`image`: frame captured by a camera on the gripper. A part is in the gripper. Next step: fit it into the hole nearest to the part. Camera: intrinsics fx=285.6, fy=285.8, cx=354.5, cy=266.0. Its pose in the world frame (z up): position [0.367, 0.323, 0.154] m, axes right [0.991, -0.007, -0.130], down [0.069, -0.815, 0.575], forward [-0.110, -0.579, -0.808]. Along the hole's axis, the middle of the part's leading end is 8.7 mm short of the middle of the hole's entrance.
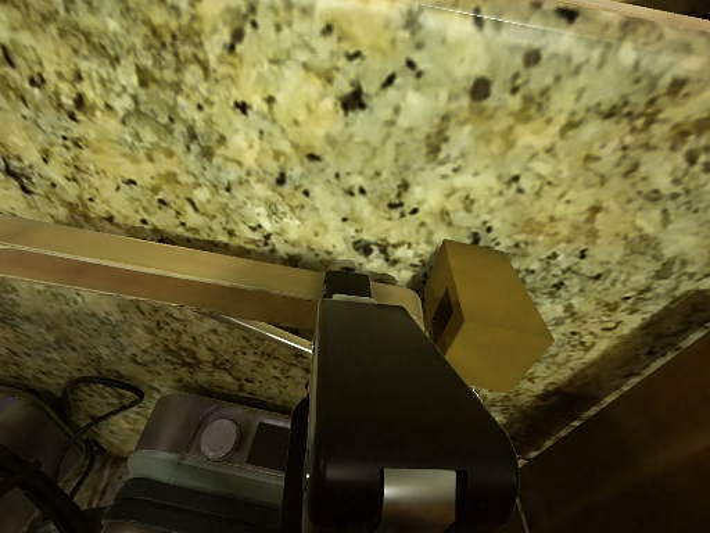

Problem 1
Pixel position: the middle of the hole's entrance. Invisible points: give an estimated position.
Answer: [441, 317]

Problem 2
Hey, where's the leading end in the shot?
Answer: [421, 320]

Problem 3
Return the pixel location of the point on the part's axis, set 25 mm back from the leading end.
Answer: [373, 311]

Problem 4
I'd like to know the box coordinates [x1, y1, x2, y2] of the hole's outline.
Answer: [431, 285, 453, 348]

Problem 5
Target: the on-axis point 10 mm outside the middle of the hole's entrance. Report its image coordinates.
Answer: [421, 312]

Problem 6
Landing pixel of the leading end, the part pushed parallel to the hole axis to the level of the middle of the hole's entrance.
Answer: [438, 323]

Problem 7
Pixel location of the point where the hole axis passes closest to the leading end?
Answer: [424, 313]

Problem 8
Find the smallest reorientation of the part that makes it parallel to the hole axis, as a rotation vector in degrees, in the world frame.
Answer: [-1, -3, 0]

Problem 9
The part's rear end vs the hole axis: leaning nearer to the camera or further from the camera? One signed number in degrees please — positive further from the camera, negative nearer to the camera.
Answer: -3

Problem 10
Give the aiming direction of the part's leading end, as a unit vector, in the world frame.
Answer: [0.98, -0.18, -0.06]

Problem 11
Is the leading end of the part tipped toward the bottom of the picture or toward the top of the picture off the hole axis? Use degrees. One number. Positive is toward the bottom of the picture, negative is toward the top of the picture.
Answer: -2

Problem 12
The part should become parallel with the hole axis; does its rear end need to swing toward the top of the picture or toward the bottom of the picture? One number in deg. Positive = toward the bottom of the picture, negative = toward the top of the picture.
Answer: -2

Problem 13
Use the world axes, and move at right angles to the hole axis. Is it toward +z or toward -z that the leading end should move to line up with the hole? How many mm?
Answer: 0 mm

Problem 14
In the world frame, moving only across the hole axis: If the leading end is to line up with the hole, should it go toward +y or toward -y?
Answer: +y

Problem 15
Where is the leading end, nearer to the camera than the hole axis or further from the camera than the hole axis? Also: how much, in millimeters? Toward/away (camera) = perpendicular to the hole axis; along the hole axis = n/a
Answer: Further, 3 mm
